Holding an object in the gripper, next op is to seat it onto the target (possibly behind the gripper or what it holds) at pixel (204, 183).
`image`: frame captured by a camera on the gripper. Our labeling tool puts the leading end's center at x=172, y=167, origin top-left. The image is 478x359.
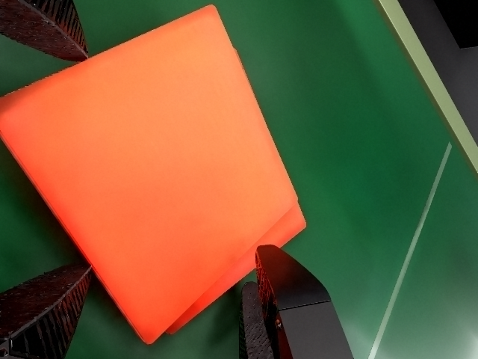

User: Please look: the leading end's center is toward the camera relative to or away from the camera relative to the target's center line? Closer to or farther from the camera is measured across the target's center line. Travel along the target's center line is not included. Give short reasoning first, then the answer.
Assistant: Leading end at x=172, y=167, target at x=204, y=183
Gap along the axis ≈ 10.9 mm
Pushed straight on, it lands at x=163, y=168
Its miss has a component of 39.0 px toward the camera
Scale that way ≈ 1.46 px/mm
Offset = 39.0 / 1.46 = 26.7 mm
So: Toward
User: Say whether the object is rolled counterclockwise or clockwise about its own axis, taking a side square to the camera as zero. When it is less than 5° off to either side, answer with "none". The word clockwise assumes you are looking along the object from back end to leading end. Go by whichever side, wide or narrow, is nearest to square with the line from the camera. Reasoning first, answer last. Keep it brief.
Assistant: Across its leading end, its midline runs from x=107, y=50 to x=223, y=258
Square to the camera, that would run from x=179, y=44 to x=164, y=288
So it's rolled about 36° counterclockwise
So: Counterclockwise
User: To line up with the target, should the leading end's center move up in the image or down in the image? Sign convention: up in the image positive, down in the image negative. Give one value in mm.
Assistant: -11.7
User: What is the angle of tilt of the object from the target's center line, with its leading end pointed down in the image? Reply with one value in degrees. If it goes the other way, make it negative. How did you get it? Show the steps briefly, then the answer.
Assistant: Leading end at x=172, y=167
10 mm back along its center line: x=181, y=167
If it were straight, that would be at x=180, y=165
The difference has a component of 2.1 px down in the image
At about 1.85 px/mm, that's 2.1 / 1.85 = 1.1 mm
Its back end leans asin(1.1 / 10) = 6° that way, so its leading end points up in the image
So: -6
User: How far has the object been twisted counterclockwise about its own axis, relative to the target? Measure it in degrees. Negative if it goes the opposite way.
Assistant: 7
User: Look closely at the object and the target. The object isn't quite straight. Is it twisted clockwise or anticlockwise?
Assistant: anticlockwise
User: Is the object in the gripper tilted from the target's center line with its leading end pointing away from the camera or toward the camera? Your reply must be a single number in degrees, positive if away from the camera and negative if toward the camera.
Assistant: -1
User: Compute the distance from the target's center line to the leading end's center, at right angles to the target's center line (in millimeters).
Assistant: 29.2 mm
